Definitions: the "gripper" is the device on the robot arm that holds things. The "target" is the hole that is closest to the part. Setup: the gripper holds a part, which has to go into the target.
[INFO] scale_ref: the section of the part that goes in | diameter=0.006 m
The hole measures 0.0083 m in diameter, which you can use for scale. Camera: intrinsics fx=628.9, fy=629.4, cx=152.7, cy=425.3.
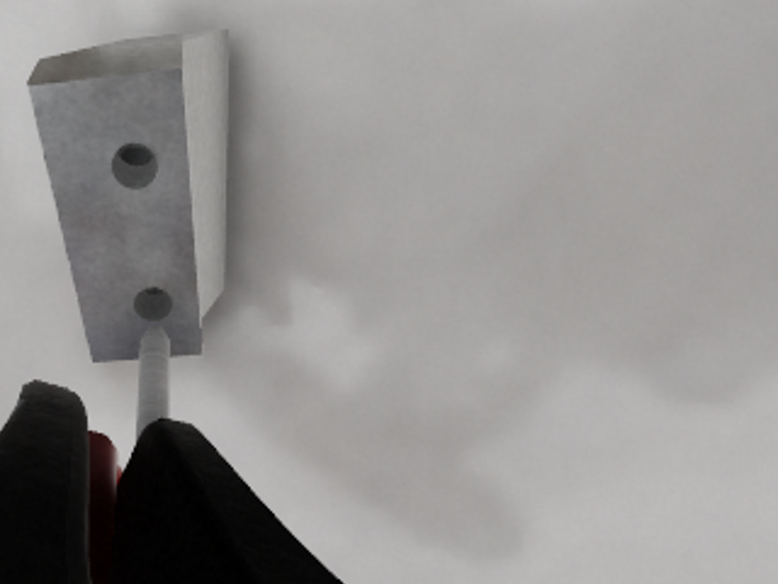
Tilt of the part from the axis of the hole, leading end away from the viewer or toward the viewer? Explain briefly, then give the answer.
If it were straight, the part would be seen about 36° from end-on
It's seen about 41° from end-on
Its back end leans 41 - 36 = 5° away from the viewer, so its leading end points toward the viewer
Answer: toward
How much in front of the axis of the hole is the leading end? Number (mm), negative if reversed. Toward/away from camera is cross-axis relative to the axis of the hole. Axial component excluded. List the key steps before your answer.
Leading end at (155,329), hole at (153,304)
Gap along the axis ≈ 6.1 mm
Pushed straight in, it lands at (155,312)
Its miss has a component of 7.7 px away from the viewer
Scale that way ≈ 3.93 px/mm
Offset = 7.7 / 3.93 = 2.0 mm
Answer: -2.0
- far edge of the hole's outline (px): (152,320)
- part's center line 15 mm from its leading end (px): (153,381)
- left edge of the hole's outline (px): (133,303)
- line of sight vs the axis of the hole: 34°
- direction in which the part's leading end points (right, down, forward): [0.02, -0.77, 0.64]
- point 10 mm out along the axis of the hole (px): (151,333)
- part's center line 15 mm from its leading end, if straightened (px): (153,376)
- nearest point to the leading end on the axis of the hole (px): (152,321)
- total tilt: 5°
